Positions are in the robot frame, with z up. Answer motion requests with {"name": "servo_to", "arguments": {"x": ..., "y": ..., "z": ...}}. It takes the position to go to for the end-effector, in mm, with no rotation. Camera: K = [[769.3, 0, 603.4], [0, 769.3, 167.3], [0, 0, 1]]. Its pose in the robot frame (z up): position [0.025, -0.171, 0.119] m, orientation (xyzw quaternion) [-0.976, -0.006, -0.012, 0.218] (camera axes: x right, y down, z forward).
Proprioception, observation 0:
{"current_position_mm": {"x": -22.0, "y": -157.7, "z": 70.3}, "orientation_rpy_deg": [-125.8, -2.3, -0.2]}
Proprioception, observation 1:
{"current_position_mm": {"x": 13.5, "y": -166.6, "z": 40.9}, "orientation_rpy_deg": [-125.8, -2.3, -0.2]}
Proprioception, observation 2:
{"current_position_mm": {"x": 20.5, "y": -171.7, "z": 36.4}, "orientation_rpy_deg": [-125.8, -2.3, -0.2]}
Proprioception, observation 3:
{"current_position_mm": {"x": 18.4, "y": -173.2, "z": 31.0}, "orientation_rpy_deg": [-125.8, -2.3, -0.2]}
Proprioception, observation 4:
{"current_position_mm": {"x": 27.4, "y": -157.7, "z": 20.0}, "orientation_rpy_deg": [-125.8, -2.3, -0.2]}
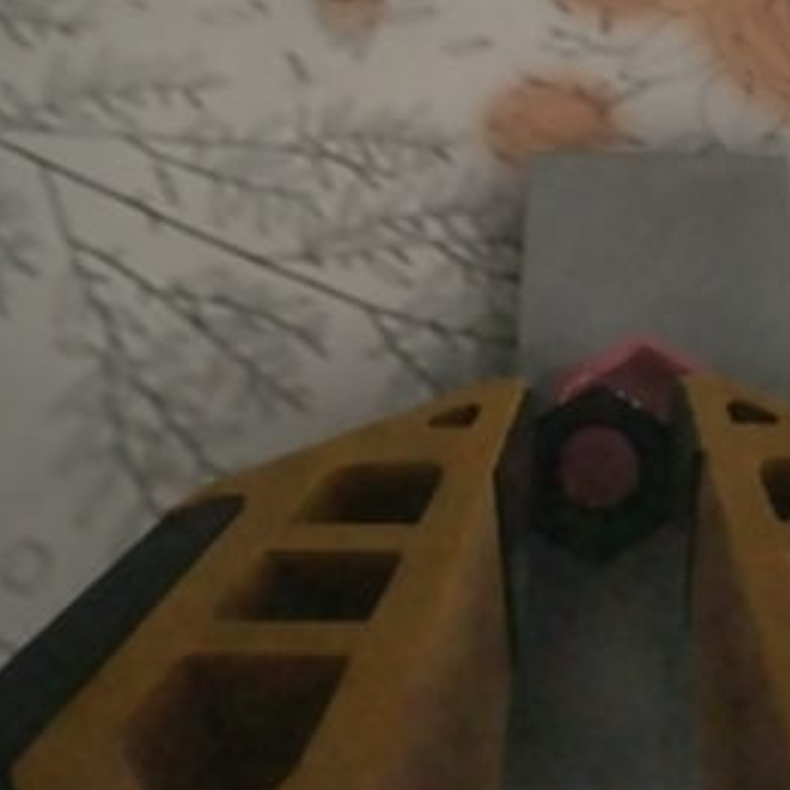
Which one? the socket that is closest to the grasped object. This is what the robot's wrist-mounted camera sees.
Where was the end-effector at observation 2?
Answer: {"x": 20.5, "y": -171.7, "z": 36.4}

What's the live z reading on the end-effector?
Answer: 20.0

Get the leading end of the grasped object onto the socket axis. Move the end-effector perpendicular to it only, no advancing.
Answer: {"name": "servo_to", "arguments": {"x": 33.4, "y": -153.7, "z": 20.0}}

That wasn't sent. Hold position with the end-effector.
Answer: {"name": "servo_to", "arguments": {"x": 27.4, "y": -157.7, "z": 20.0}}
